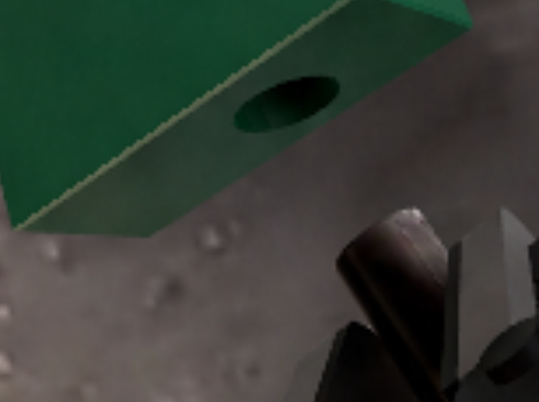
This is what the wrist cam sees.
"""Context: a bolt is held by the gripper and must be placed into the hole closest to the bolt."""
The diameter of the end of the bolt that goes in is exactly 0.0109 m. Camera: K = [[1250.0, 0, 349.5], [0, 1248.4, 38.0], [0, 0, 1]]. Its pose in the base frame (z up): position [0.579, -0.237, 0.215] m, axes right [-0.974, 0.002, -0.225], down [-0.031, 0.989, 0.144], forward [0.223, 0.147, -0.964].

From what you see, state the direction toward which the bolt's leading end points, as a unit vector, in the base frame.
[0.63, -0.66, -0.40]
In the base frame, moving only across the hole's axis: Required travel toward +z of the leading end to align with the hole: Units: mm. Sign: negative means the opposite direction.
+1
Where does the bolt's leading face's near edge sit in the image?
[370, 224]
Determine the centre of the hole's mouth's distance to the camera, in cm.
14.1 cm
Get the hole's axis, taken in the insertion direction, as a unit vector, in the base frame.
[0.45, -0.78, -0.44]
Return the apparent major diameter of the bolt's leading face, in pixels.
102 px
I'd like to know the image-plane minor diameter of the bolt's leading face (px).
30 px
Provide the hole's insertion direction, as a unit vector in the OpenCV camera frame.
[-0.35, -0.84, 0.41]
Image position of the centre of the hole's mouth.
[286, 104]
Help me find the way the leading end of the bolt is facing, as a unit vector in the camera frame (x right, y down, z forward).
[-0.53, -0.73, 0.43]
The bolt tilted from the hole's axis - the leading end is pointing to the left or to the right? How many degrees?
left, 12 deg
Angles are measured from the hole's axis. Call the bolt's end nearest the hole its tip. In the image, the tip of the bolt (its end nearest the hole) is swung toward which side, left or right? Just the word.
left
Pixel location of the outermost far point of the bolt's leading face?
[381, 253]
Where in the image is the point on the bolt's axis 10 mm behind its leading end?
[428, 316]
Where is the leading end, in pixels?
[376, 239]
